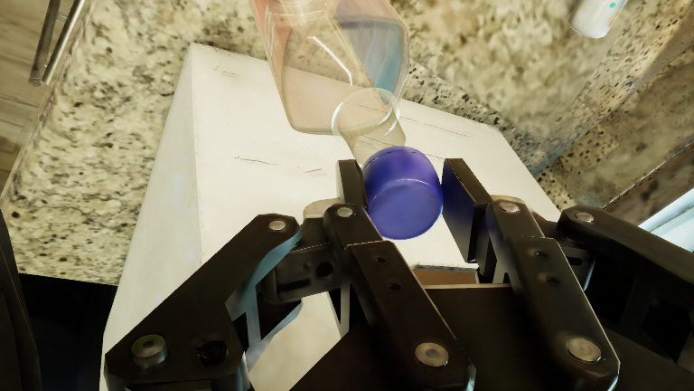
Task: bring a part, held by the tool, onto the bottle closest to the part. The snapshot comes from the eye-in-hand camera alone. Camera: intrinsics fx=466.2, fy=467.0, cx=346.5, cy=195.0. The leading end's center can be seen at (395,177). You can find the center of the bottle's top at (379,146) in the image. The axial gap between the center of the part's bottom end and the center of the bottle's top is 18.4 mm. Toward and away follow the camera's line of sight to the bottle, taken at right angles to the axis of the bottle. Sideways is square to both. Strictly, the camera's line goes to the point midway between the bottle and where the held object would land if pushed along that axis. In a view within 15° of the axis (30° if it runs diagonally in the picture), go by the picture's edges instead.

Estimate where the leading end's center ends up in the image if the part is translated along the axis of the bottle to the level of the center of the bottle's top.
(380,146)

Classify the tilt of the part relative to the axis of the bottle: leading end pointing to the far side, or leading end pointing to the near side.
far side

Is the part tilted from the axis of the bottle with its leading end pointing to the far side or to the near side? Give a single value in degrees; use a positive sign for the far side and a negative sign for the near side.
+16

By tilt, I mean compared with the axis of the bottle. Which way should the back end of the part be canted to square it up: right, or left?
It should be canted right.

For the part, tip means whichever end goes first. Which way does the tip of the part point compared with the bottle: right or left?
Right

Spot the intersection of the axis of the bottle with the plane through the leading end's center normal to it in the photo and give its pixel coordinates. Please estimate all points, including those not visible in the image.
(395,177)

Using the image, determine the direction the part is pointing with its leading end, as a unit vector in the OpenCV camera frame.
[-0.06, -0.60, 0.80]

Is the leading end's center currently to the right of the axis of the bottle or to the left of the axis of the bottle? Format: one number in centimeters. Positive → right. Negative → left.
0.0

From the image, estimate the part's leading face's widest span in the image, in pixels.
76 px

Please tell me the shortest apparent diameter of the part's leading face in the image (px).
62 px

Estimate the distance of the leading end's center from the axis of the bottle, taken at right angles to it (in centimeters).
0.0 cm
